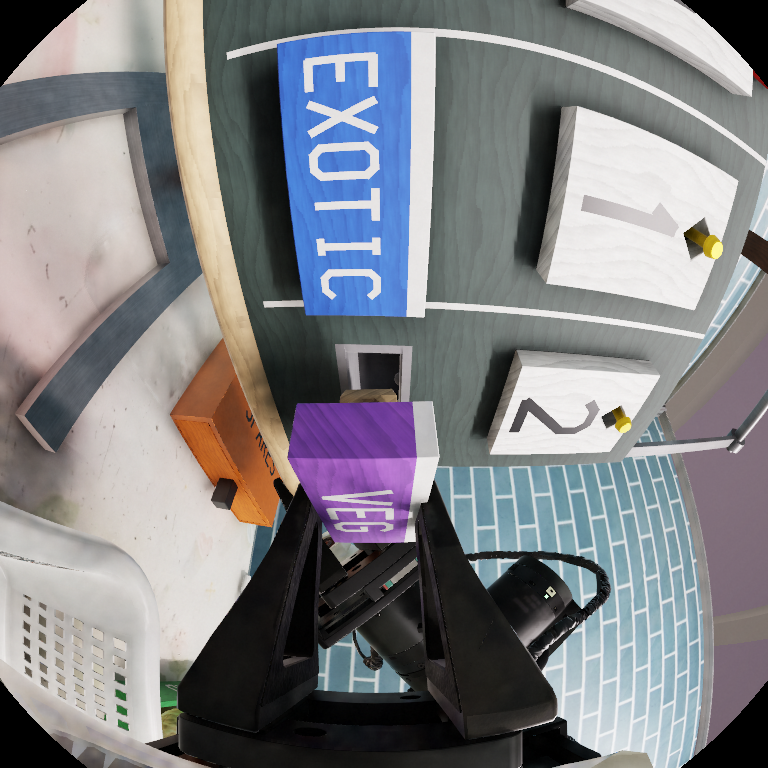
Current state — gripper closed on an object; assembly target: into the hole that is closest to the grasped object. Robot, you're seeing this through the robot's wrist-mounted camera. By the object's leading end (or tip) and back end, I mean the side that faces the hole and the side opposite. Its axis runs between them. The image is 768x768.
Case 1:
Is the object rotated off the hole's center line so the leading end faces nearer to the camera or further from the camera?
nearer
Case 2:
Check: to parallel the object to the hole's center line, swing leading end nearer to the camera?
no
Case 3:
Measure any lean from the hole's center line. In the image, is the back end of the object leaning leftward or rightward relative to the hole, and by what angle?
Rightward, 5°
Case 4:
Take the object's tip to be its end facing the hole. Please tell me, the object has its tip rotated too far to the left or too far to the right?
Too far to the left.
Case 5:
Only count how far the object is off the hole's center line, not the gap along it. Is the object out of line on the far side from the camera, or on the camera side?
On the camera side, 1.8 mm.
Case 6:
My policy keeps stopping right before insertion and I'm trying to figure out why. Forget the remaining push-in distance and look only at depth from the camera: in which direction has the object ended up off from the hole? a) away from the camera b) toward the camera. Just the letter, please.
b
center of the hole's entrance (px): (375, 394)
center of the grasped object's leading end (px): (371, 421)
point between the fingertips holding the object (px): (369, 486)
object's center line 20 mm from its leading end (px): (370, 469)
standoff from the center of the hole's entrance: 16.2 mm
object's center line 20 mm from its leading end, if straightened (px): (366, 467)
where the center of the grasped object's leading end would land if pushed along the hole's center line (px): (374, 390)
